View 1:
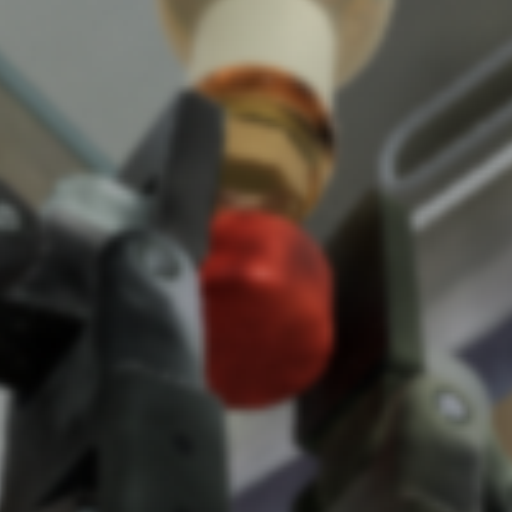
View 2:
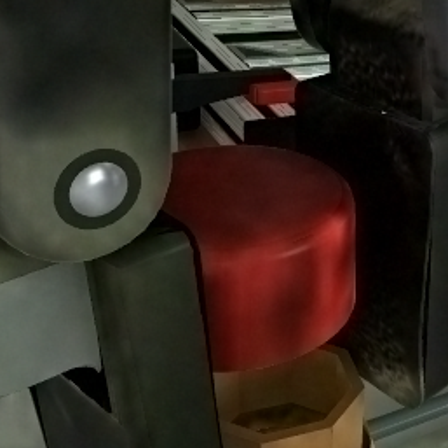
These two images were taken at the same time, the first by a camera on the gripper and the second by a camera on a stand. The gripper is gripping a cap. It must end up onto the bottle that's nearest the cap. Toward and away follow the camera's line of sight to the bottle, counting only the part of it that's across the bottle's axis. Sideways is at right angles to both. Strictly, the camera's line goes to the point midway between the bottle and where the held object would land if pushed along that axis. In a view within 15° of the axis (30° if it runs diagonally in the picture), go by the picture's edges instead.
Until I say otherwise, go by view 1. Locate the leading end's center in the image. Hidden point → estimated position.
(242,282)

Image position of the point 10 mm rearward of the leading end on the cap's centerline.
(238,328)

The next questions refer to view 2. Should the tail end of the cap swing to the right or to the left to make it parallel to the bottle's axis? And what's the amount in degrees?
2° right

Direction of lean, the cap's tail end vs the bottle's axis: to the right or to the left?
left

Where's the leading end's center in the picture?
(240,300)

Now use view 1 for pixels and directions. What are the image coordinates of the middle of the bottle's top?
(239,212)

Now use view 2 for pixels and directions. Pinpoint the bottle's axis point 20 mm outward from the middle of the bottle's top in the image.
(277,239)

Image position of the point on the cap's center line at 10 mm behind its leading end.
(234,223)

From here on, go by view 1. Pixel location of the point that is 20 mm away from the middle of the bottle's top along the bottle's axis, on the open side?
(226,294)

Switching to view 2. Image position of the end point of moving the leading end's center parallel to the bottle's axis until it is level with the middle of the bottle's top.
(242,387)

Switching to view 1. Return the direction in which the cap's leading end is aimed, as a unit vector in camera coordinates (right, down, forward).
[0.10, -0.39, 0.92]

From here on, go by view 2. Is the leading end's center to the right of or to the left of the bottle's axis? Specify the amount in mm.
3.9 mm left

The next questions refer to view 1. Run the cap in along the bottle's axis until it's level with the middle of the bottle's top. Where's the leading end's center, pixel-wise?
(249,233)

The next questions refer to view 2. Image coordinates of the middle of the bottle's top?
(278,384)
